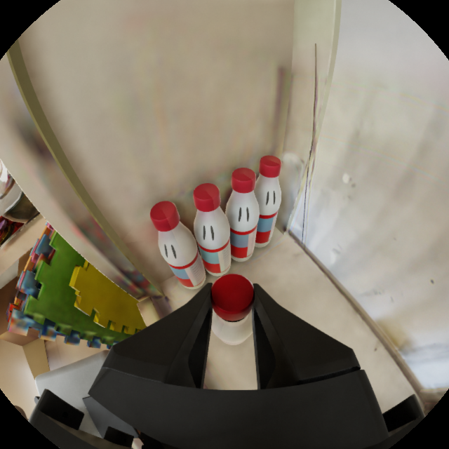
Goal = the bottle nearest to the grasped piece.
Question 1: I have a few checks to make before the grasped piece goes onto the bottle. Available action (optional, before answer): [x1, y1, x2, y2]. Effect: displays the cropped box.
[190, 250, 290, 350]
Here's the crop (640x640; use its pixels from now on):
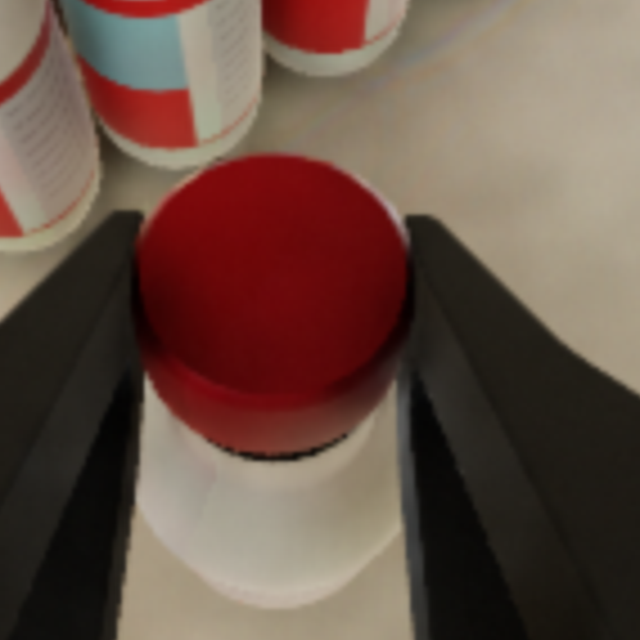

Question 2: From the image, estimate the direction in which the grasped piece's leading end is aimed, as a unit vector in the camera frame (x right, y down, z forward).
[0.03, 0.68, 0.73]

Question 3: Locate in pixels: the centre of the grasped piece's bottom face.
(272, 327)

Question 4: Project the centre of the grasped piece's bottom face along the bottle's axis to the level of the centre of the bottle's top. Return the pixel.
(272, 334)

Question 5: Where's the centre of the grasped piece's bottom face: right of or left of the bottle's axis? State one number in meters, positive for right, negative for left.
-0.0003

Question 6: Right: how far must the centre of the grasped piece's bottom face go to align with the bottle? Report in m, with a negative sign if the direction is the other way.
+0.0003

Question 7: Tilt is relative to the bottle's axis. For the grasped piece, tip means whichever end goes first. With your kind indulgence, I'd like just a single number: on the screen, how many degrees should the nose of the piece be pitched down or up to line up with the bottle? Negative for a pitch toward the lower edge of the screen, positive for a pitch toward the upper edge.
+4.8°

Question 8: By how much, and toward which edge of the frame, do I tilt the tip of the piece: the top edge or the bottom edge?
4.8° toward the top edge

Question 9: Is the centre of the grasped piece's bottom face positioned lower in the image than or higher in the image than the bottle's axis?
Higher

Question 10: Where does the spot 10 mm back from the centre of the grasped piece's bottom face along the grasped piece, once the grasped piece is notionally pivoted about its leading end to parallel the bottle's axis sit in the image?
(271, 298)
